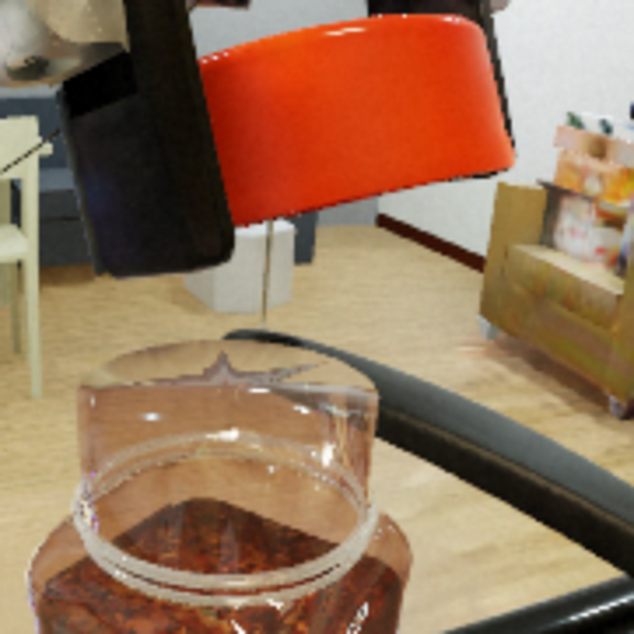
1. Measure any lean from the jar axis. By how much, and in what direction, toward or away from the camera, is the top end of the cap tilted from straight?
12° away from the camera
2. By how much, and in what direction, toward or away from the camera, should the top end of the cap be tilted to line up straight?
12° toward the camera
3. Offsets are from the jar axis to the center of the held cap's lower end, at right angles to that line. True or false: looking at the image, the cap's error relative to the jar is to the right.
True
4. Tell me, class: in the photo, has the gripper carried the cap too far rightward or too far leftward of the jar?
It has carried it too far rightward.
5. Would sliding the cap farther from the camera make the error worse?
No
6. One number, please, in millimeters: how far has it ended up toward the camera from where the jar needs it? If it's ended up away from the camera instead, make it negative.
+7 mm
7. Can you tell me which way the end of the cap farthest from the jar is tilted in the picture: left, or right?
Left
